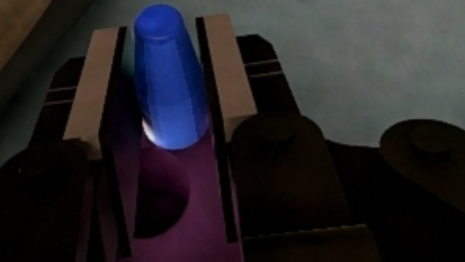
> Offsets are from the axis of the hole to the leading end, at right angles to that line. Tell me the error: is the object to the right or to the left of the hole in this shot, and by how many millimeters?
To the right, 10 millimeters
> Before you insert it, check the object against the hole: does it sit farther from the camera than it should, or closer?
Farther
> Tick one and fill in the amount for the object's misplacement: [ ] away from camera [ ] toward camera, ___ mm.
Away from camera, 10 mm
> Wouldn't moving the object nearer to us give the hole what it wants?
Yes
